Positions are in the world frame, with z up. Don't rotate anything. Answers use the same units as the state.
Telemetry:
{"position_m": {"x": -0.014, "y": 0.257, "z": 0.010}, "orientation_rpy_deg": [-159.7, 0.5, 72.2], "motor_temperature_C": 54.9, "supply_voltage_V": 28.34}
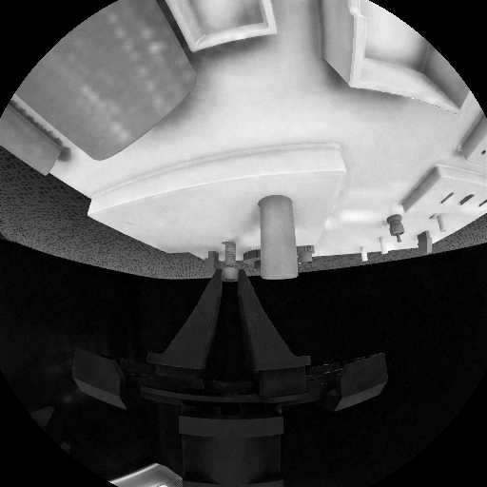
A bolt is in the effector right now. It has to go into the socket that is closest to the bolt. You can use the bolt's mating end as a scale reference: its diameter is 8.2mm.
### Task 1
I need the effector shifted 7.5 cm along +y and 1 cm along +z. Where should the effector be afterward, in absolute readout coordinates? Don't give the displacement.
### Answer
{"x": -0.014, "y": 0.332, "z": 0.020}
